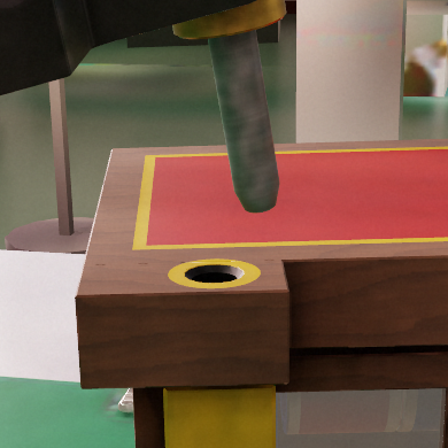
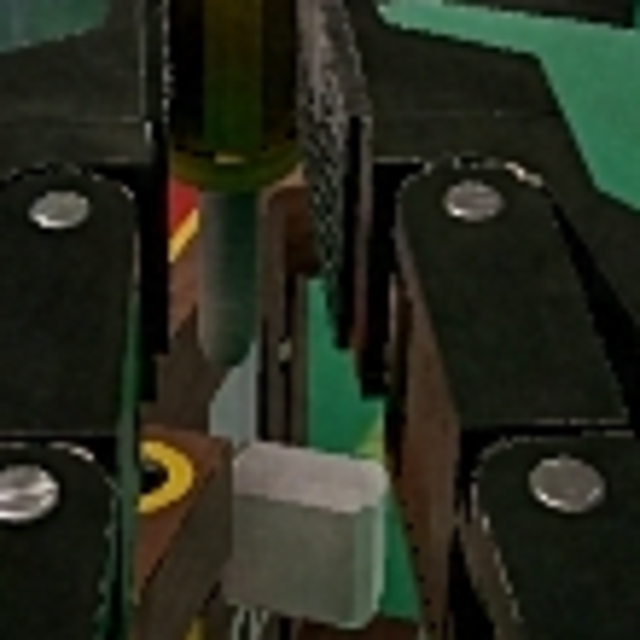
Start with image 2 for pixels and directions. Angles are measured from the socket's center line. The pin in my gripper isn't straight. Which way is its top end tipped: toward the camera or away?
Toward the camera.
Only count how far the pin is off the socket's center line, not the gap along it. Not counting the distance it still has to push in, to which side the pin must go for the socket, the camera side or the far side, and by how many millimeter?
To the camera side, 3.0 mm.
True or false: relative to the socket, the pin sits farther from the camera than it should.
True
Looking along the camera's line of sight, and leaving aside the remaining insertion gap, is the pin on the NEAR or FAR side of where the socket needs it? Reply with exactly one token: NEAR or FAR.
FAR
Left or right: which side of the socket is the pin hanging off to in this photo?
right
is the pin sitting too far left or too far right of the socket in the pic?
too far right
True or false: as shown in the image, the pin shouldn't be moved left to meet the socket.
False
